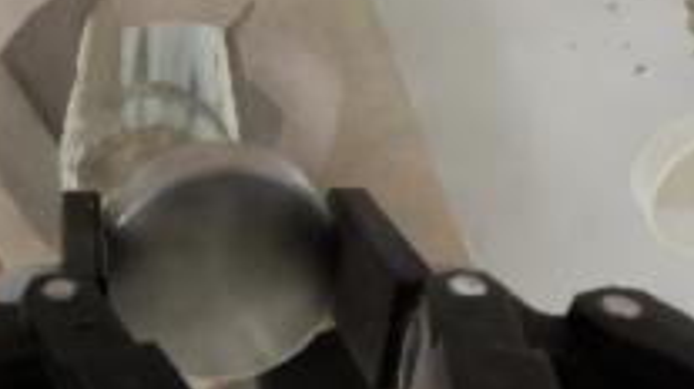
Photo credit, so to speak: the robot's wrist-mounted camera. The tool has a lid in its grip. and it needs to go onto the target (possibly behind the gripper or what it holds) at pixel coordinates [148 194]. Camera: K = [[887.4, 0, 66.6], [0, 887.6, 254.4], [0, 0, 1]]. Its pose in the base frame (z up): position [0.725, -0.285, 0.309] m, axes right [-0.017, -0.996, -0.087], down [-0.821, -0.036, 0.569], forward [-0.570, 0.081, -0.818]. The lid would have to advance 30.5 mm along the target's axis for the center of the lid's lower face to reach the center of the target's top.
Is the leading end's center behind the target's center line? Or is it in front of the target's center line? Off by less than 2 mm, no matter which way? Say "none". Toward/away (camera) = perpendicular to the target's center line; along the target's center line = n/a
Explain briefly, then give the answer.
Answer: Leading end at (210, 249), target at (148, 194)
Gap along the axis ≈ 30.5 mm
Pushed straight on, it lands at (203, 171)
Its miss has a component of 21.3 px toward the viewer
Scale that way ≈ 3.89 px/mm
Offset = 21.3 / 3.89 = 5.5 mm
Answer: In front

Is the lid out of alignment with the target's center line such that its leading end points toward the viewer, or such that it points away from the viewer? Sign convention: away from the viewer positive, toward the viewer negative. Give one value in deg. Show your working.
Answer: Leading end at (210, 249)
10 mm back along its center line: (219, 273)
If it were straight, that would be at (212, 280)
The difference has a component of 6.2 px toward the viewer
At about 4.42 px/mm, that's 6.2 / 4.42 = 1.4 mm
Its rear end leans asin(1.4 / 10) = 8° that way, so its leading end points away from the viewer
Answer: 8

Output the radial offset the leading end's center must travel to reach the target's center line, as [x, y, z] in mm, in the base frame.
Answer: [-6.4, 12.0, 0.0]

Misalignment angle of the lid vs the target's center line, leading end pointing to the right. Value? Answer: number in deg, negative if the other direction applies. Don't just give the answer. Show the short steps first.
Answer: Leading end at (210, 249)
10 mm back along its center line: (219, 273)
If it were straight, that would be at (212, 280)
The difference has a component of 6.5 px to the right
At about 5.54 px/mm, that's 6.5 / 5.54 = 1.2 mm
Its rear end leans asin(1.2 / 10) = 7° that way, so its leading end points to the left
Answer: -7

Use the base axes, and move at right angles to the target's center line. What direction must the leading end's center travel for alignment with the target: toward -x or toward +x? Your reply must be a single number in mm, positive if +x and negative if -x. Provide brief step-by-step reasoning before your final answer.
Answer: Move to the right ≈ -12.5 mm, along [0.07, -1.00, 0.00]
Move away from the viewer ≈ 5.5 mm, along [-1.00, -0.07, 0.00]
x: -12.5 × 0.07 + 5.5 × -1.0 = -6.4 mm
Answer: -6.4

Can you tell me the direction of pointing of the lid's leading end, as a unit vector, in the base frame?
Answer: [-0.15, 0.11, -0.98]

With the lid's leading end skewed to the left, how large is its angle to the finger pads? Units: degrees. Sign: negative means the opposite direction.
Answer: 0
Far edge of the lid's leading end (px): (212, 348)
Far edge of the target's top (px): (151, 265)
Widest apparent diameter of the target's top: 173 px
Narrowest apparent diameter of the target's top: 147 px
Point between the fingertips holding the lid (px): (208, 233)
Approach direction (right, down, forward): [0.09, -0.57, 0.82]
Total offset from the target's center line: 13.6 mm
